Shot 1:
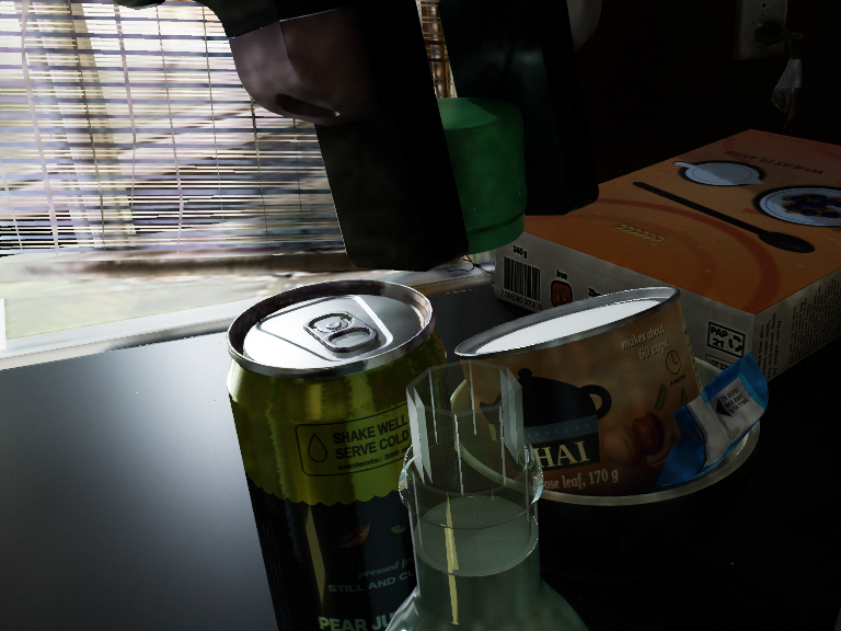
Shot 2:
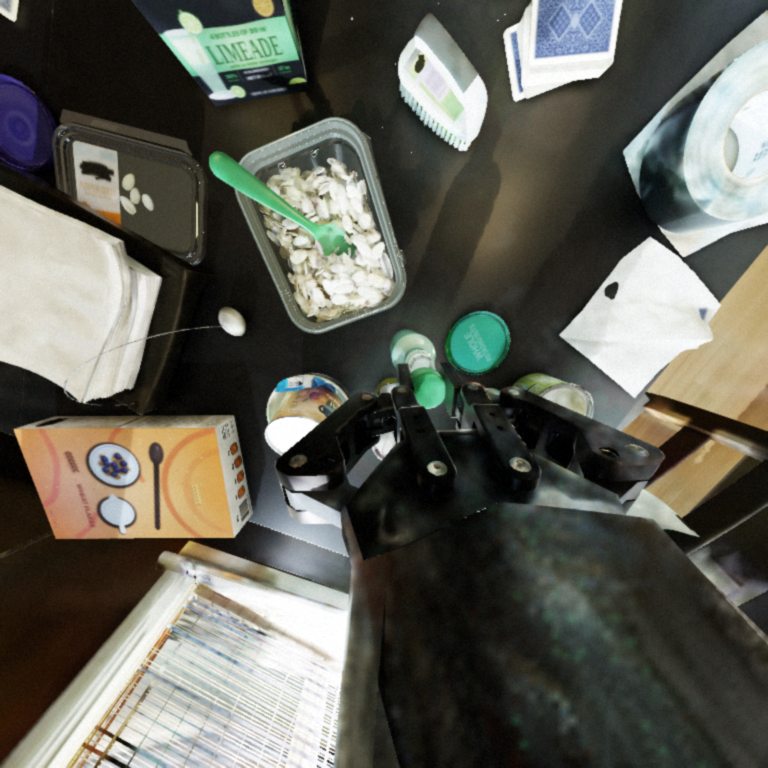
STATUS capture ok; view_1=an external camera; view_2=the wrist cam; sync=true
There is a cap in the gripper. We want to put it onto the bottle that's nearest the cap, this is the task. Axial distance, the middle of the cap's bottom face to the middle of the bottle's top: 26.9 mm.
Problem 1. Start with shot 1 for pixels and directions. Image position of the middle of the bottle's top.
[463, 386]
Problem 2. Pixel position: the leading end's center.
[451, 229]
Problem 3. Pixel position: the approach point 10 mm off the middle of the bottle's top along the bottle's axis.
[458, 335]
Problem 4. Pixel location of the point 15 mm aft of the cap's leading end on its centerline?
[446, 142]
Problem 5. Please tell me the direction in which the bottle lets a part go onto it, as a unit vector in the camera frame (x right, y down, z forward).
[0.09, 0.91, 0.42]
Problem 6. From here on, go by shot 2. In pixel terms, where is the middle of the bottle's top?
[423, 369]
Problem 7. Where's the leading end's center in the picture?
[423, 383]
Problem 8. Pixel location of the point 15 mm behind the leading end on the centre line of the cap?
[426, 389]
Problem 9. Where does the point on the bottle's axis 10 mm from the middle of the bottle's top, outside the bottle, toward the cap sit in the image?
[425, 372]
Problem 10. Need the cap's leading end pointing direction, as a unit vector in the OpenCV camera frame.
[0.00, -0.25, 0.97]
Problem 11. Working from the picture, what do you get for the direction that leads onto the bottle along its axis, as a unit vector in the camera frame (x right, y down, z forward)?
[0.00, -0.27, 0.96]
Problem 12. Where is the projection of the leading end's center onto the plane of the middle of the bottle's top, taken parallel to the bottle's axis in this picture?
[418, 374]
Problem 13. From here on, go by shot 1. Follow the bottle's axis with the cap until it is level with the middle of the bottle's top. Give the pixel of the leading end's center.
[463, 370]
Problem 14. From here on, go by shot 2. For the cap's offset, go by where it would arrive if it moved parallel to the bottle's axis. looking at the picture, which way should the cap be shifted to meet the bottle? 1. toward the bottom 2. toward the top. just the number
2
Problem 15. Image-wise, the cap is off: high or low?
Low
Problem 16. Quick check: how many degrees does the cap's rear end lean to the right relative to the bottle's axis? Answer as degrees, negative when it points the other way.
0
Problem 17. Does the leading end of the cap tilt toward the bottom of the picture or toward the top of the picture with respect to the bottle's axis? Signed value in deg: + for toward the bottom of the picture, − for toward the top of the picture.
1
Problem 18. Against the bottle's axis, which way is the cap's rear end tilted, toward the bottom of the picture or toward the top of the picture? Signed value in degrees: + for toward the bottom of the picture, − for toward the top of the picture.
-1
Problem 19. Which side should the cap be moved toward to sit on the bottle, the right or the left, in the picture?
right
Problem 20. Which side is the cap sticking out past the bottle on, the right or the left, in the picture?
left
